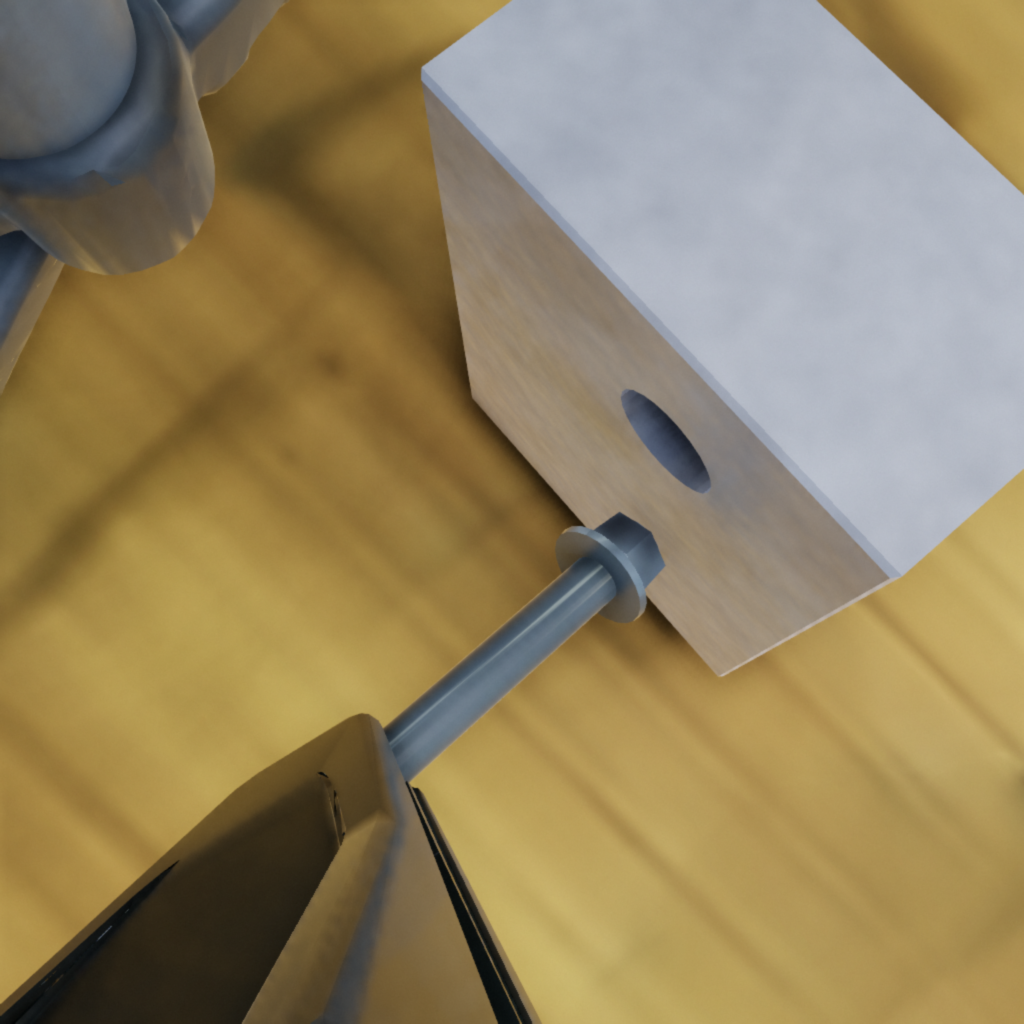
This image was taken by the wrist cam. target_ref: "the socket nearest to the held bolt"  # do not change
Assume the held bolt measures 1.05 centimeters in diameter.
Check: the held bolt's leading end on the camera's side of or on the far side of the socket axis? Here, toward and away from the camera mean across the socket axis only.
Far side
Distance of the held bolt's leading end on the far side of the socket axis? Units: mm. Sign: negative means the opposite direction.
8.5
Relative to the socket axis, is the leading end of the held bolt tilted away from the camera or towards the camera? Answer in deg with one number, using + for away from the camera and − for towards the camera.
20
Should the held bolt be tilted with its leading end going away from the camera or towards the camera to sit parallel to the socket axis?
Towards
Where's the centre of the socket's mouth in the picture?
(665, 441)
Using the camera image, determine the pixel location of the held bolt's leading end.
(637, 541)
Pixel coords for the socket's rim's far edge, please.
(652, 454)
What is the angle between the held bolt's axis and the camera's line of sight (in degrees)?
58°
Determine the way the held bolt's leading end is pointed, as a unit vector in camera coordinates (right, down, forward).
[0.69, -0.55, 0.47]
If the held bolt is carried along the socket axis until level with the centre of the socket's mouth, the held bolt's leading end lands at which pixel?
(683, 502)
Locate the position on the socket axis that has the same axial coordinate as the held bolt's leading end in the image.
(615, 483)
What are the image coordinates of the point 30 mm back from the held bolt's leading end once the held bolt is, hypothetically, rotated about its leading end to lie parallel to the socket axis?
(391, 748)
